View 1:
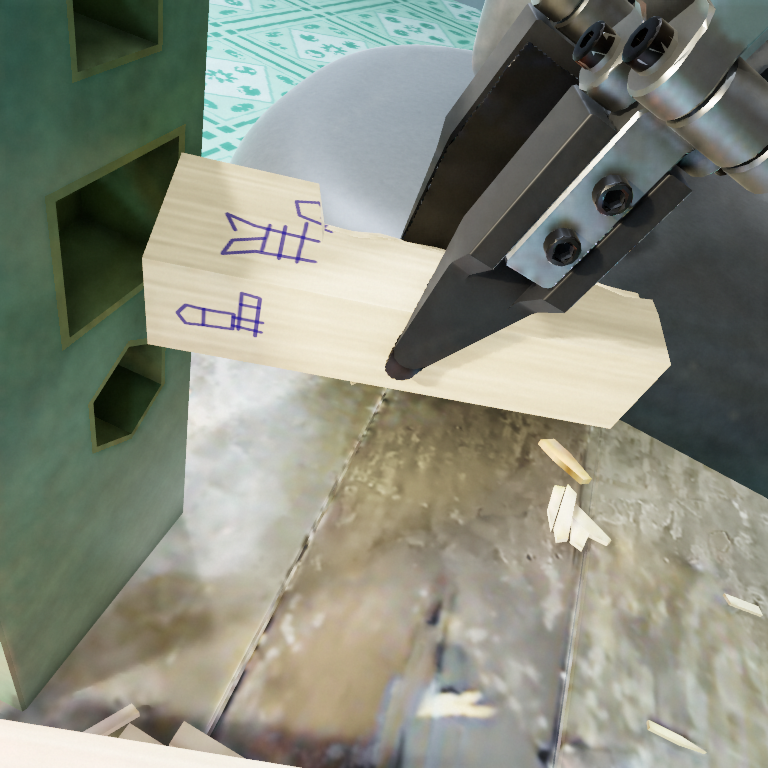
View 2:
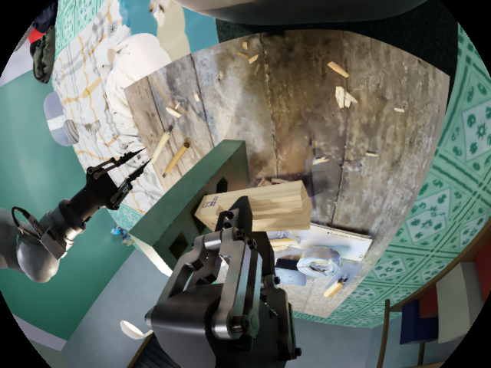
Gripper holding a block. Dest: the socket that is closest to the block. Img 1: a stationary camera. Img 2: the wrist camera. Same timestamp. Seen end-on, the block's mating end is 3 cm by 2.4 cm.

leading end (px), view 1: (164, 248)
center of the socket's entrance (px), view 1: (125, 234)
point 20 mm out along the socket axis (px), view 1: (215, 272)
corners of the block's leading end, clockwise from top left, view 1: (181, 152), (181, 241), (147, 344), (142, 257)
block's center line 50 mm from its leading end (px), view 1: (408, 298)
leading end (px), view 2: (208, 213)
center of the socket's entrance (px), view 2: (202, 214)
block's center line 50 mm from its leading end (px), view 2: (249, 211)
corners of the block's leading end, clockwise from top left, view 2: (204, 195), (220, 212), (213, 231), (194, 215)
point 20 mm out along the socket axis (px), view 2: (219, 219)
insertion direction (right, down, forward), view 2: [-0.92, -0.15, 0.37]
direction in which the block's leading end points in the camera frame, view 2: [-0.83, 0.15, 0.54]
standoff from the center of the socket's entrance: 7.3 mm
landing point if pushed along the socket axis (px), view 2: (202, 212)
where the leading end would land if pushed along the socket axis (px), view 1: (132, 234)
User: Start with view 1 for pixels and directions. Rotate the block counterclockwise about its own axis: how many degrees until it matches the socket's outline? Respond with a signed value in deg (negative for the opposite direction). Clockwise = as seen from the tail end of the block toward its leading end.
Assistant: -11
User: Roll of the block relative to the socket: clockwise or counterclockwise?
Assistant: counterclockwise
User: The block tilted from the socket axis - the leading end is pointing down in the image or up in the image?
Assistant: down
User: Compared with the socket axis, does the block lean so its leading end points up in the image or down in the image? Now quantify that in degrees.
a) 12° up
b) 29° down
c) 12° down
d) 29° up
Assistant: c
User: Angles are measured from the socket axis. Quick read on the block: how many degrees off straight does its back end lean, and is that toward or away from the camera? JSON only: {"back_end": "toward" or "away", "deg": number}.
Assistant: {"back_end": "away", "deg": 17}
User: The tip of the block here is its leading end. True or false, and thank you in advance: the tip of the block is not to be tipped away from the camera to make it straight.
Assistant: False
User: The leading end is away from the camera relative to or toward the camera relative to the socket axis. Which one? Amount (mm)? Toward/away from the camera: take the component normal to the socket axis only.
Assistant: away, 2.5 mm
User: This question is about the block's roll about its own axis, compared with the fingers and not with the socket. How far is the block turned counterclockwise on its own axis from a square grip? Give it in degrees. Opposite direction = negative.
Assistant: 11
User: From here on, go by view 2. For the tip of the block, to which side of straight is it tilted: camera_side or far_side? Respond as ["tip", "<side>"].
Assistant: ["tip", "far_side"]
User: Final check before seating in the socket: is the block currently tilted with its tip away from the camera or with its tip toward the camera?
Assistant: It is tilted with its tip 16° away from the camera.
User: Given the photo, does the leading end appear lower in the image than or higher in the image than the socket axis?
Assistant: higher
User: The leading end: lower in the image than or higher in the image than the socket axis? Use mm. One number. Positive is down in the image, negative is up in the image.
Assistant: -2.3
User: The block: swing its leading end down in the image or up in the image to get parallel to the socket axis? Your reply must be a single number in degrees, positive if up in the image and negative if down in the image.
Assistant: 13
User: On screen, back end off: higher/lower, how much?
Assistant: Higher, 13°
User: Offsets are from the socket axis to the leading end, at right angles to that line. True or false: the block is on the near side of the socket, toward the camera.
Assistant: True
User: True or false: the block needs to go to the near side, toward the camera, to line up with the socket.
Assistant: False
